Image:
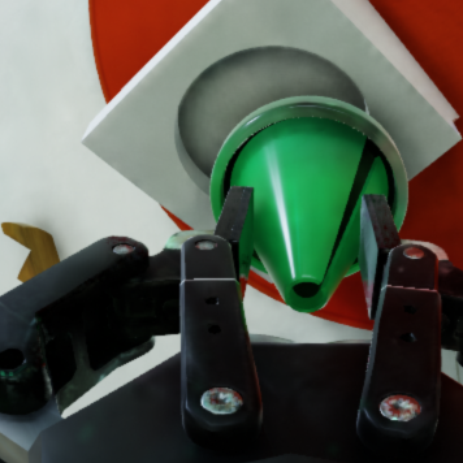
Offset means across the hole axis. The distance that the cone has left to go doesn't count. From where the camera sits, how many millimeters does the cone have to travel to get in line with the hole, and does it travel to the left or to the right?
11.3 mm, to the left
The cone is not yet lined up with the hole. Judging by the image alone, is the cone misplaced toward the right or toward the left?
Toward the right
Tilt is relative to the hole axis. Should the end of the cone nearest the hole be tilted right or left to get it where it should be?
left
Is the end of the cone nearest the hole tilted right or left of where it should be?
right
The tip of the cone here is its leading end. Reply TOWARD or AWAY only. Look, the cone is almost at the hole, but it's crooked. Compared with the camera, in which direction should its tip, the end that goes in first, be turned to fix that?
TOWARD
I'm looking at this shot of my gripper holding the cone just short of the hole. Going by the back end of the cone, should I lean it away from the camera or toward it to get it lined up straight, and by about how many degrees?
Away from the camera, 12°
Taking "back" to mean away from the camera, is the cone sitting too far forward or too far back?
too far back
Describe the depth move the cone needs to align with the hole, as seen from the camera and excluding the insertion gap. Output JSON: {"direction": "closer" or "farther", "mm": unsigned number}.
{"direction": "closer", "mm": 17.6}
